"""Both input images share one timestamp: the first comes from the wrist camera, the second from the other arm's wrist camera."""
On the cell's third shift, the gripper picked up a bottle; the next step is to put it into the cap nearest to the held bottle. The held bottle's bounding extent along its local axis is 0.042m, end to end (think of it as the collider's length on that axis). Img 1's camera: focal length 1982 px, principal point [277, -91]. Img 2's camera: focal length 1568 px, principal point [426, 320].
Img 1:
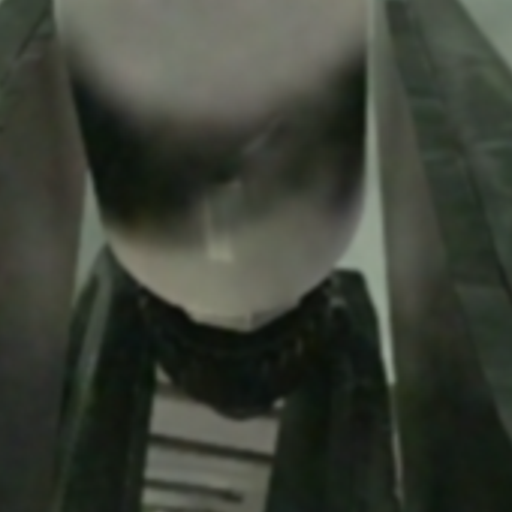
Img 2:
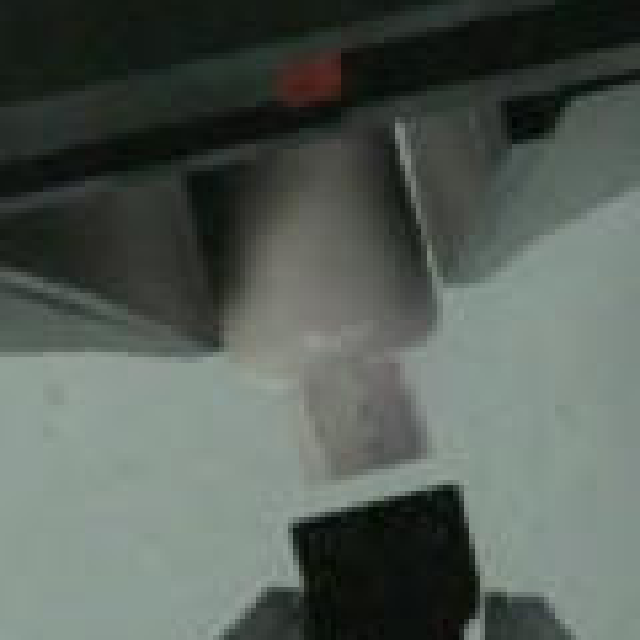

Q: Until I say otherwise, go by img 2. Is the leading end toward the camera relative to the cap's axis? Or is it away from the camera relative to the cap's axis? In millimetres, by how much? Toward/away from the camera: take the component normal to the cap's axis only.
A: 0 mm

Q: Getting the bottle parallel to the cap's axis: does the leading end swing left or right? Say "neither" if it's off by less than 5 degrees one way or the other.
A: neither

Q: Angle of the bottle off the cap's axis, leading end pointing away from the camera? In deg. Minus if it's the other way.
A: 0

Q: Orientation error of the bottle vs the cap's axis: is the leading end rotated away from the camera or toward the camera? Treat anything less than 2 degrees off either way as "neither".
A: neither
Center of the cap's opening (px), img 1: [234, 272]
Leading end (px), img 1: [238, 262]
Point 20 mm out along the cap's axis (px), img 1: [226, 154]
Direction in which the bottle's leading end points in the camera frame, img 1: [0.03, 0.58, 0.81]
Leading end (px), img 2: [371, 472]
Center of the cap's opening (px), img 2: [373, 502]
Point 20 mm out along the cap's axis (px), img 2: [322, 289]
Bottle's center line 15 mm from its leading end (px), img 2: [329, 313]
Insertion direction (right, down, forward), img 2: [0.24, 0.97, -0.09]
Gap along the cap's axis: 3 mm
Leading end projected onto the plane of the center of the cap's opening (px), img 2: [377, 501]
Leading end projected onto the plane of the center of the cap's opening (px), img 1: [239, 276]
